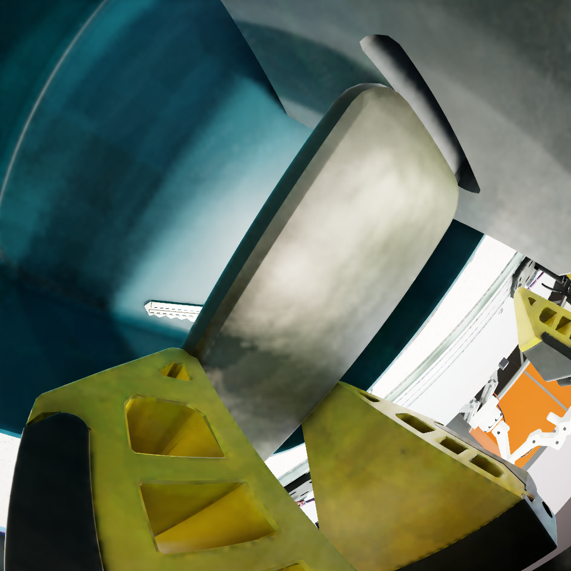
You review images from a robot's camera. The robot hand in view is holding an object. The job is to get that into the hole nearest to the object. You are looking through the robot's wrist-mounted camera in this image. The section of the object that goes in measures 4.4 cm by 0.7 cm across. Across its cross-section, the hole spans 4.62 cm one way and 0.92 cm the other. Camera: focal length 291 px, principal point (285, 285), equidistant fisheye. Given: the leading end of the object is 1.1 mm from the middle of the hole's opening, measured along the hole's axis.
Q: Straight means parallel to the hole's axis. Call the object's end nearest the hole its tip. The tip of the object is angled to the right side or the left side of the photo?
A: It is angled to the left side.
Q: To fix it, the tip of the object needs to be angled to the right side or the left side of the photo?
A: It needs to be angled to the right side.
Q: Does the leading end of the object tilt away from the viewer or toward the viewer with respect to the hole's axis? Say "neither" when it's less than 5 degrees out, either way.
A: neither
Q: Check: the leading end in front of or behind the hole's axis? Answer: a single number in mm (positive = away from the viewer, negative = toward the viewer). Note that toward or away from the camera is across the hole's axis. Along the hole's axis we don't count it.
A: 4.6
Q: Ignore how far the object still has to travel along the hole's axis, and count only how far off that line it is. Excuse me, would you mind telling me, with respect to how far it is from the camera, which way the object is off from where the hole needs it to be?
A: Too far from the camera
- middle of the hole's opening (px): (434, 126)
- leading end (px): (426, 137)
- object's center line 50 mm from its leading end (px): (301, 327)
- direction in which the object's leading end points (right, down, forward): [0.54, -0.82, -0.21]
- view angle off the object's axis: 62.4 degrees
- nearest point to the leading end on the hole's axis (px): (432, 129)
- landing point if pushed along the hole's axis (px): (429, 134)
